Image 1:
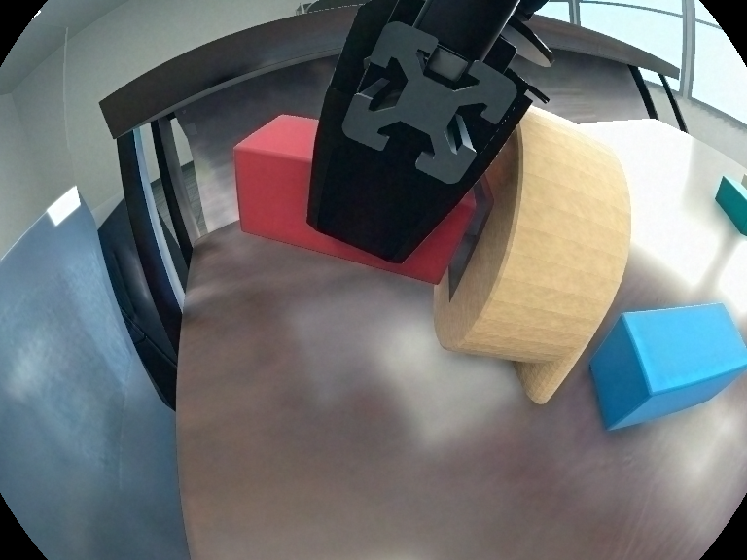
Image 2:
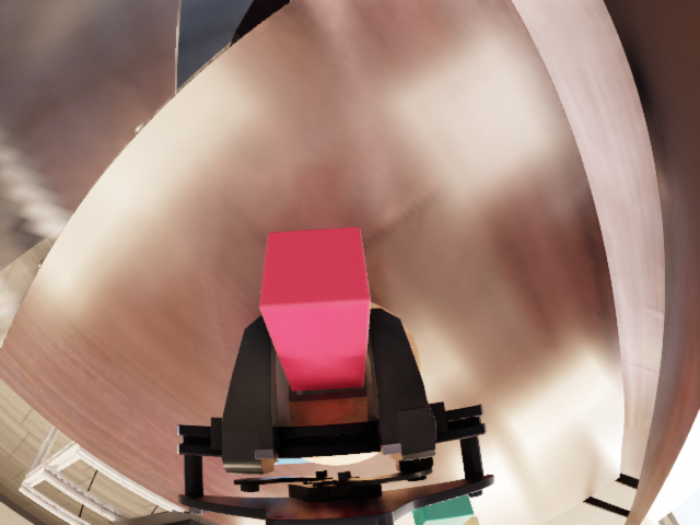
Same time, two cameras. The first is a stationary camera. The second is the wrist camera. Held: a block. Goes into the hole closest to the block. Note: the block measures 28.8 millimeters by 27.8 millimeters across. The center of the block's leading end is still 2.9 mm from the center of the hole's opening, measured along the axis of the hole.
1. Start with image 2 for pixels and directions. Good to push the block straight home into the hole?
No. Tilt the block's rear end 5° to the far side, pivoting on its leading end. Shift the block 2.0 mm right. Then slide it straight in.

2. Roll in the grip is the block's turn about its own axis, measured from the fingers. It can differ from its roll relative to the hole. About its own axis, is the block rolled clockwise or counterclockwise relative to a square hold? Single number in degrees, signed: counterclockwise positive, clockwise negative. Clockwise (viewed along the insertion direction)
0

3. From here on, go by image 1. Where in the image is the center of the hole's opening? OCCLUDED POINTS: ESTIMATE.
(464, 220)

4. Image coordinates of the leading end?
(456, 220)

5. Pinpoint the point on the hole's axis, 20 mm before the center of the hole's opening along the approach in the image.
(398, 206)

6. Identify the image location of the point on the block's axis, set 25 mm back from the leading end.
(372, 195)

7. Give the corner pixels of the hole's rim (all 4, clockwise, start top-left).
(472, 157), (488, 205), (452, 290), (449, 230)

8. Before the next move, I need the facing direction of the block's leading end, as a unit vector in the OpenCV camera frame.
[0.96, 0.27, 0.02]

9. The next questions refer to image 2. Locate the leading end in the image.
(326, 359)

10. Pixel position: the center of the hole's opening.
(331, 361)

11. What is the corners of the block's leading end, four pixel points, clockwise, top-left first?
(292, 333), (357, 329), (364, 388), (292, 392)

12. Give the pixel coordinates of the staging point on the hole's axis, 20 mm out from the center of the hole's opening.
(327, 335)

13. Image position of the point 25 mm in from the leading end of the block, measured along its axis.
(322, 329)

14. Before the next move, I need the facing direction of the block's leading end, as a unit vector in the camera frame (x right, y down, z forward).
[0.00, 0.67, 0.75]

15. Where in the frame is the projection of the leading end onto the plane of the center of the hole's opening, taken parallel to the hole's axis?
(327, 363)

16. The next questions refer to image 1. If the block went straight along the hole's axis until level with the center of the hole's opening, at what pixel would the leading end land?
(465, 222)

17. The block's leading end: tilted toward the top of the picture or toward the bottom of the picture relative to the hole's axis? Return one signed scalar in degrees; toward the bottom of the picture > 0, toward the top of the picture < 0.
5

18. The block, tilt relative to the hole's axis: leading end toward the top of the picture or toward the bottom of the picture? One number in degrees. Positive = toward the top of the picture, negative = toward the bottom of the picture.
-5
